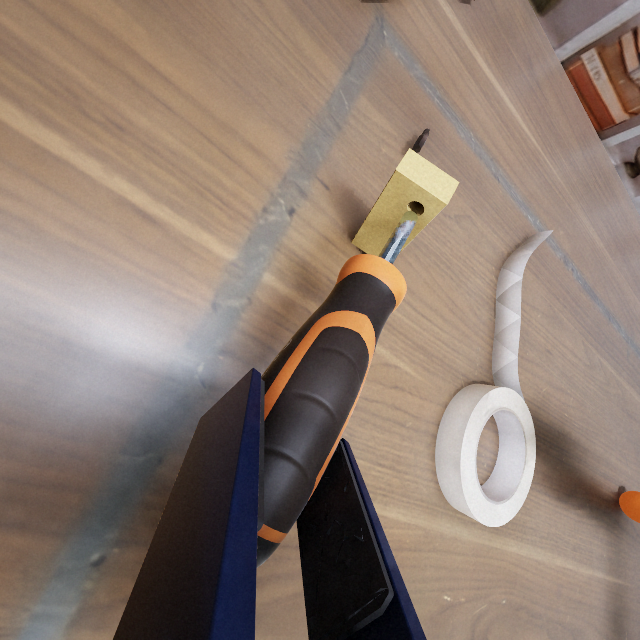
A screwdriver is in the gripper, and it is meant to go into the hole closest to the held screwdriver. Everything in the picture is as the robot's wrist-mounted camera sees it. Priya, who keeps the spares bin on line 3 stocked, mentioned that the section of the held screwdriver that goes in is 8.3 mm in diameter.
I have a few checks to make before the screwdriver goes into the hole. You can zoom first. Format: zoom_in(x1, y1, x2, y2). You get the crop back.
zoom_in(370, 170, 470, 270)
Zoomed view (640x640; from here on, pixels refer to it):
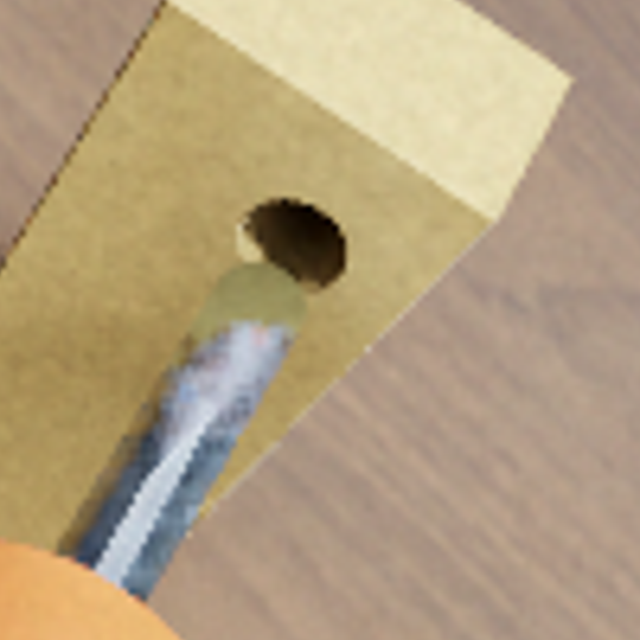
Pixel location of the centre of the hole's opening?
x=291, y=247
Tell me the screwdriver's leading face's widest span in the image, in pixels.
97
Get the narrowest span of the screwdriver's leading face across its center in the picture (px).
81
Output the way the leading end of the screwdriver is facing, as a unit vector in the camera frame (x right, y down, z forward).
[0.49, -0.75, 0.44]
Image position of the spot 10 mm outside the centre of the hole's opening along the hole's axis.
x=245, y=326
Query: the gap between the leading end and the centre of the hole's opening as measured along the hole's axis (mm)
5.2
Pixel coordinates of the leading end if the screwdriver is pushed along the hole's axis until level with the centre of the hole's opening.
x=283, y=263
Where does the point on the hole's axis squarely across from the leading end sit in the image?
x=268, y=287
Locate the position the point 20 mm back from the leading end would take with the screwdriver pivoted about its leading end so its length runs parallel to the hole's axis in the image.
x=164, y=467
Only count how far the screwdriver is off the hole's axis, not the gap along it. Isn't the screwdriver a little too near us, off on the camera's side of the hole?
No
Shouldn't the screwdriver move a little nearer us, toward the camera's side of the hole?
Yes
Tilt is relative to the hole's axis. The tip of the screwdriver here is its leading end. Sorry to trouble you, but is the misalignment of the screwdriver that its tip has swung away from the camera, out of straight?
Yes
